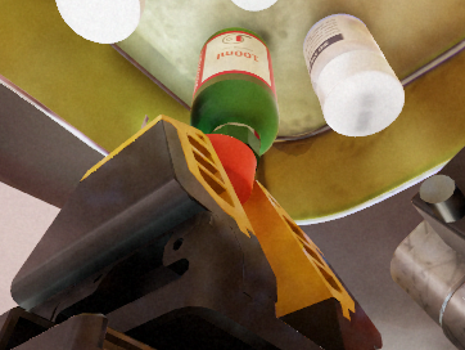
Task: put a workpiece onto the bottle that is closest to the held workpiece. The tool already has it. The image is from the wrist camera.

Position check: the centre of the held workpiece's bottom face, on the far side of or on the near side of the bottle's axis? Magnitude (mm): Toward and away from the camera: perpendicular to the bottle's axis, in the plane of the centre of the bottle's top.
near side, 6 mm
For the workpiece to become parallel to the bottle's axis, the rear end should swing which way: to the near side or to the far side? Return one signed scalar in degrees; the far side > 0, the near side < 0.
-7.8
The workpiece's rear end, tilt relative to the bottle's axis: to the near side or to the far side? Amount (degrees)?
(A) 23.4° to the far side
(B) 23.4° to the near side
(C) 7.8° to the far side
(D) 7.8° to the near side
C
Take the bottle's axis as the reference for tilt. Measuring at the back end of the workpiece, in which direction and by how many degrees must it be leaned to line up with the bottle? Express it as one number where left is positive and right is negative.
-9.0°
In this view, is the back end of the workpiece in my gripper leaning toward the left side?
Yes
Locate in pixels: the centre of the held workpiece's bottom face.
[220, 158]
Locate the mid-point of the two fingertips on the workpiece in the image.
[217, 165]
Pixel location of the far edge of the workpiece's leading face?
[221, 180]
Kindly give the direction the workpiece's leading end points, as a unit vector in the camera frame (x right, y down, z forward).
[0.19, -0.71, 0.68]
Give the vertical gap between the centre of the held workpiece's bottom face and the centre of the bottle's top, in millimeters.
5 mm
